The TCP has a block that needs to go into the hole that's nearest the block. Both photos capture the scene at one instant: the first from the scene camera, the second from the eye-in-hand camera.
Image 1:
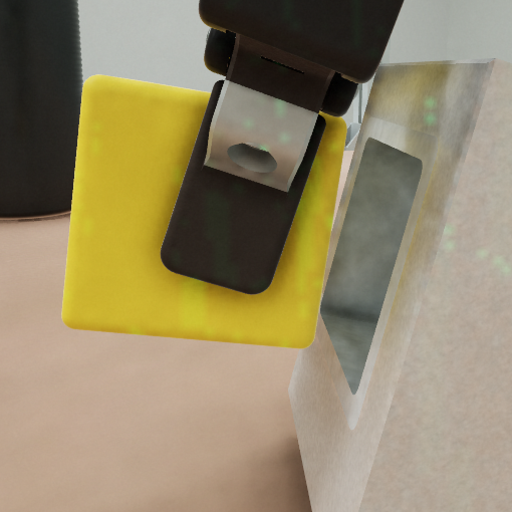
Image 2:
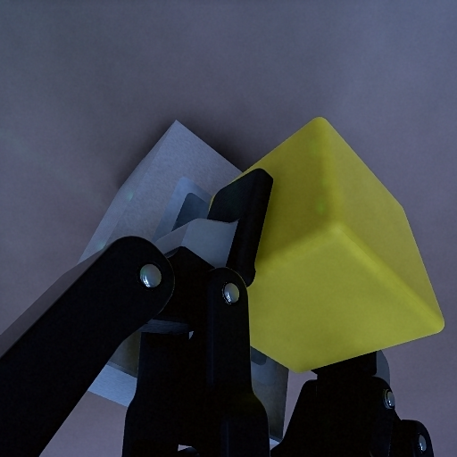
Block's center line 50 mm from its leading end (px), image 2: (379, 214)
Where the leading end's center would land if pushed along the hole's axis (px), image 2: (232, 290)

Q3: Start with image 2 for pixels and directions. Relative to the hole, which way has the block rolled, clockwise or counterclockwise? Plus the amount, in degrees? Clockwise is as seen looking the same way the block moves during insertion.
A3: Counterclockwise, 2°

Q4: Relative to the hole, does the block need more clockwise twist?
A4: Yes.
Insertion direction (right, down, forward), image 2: [-0.62, 0.43, 0.66]
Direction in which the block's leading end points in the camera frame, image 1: [0.97, 0.13, 0.21]
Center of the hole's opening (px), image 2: (224, 274)
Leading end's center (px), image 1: (322, 217)

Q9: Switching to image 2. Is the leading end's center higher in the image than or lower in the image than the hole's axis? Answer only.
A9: Lower

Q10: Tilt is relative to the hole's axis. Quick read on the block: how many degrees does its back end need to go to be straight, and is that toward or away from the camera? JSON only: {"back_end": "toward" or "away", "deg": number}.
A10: {"back_end": "toward", "deg": 8}
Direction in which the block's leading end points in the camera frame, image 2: [-0.69, 0.46, 0.56]
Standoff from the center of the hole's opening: 10.6 mm
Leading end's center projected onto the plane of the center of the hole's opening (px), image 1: (363, 226)
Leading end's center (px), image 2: (250, 281)
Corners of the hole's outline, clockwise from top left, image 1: (367, 135), (425, 161), (354, 400), (319, 310)
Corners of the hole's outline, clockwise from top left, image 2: (188, 189), (280, 255), (265, 368), (142, 301)
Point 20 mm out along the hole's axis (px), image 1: (281, 232)
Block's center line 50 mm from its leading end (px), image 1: (105, 188)
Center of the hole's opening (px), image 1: (362, 249)

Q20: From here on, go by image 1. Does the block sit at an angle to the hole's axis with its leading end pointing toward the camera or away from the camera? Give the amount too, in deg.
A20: Toward, 6°

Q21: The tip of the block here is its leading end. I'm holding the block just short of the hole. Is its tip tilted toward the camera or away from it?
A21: Toward the camera.
